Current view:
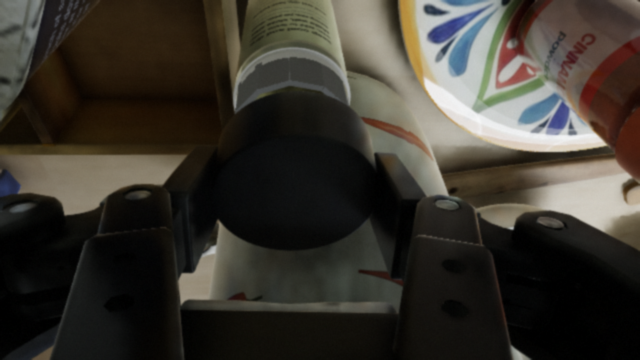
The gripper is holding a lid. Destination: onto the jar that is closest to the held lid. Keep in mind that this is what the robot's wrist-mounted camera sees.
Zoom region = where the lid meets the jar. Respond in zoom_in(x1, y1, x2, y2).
zoom_in(160, 30, 420, 290)
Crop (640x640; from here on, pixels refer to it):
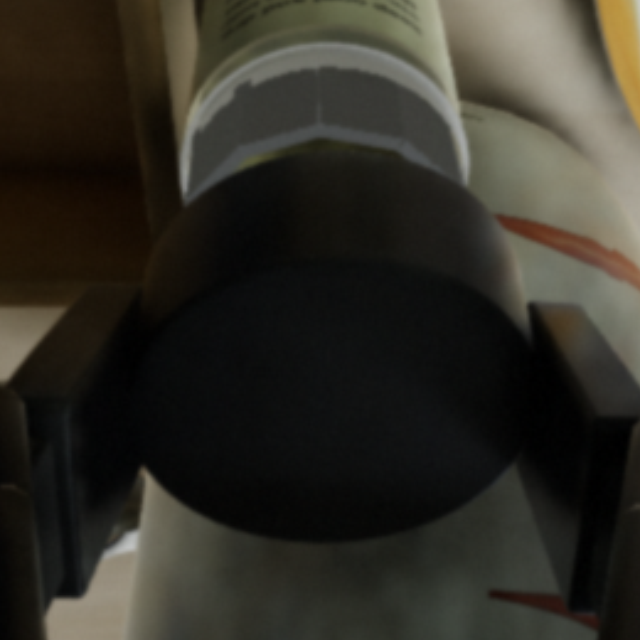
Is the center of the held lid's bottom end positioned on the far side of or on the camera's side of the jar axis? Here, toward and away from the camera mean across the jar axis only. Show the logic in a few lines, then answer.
Leading end at (333,312), jar at (330,258)
Gap along the axis ≈ 16.9 mm
Pushed straight on, it lands at (331,234)
Its miss has a component of 23.8 px towards the camera
Scale that way ≈ 5.5 px/mm
Offset = 23.8 / 5.5 = 4.3 mm
=> camera's side
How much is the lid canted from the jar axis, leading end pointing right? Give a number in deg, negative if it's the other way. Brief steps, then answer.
Leading end at (333,312)
20 mm back along its center line: (335,425)
If it were straight, that would be at (336,425)
The difference has a component of 0.9 px left
At about 8.56 px/mm, that's 0.9 / 8.56 = 0.1 mm
Its back end leans asin(0.1 / 20) = 0° that way
=> 0
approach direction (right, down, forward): [-0.06, -0.70, 0.71]
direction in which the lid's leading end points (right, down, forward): [-0.06, -0.70, 0.71]
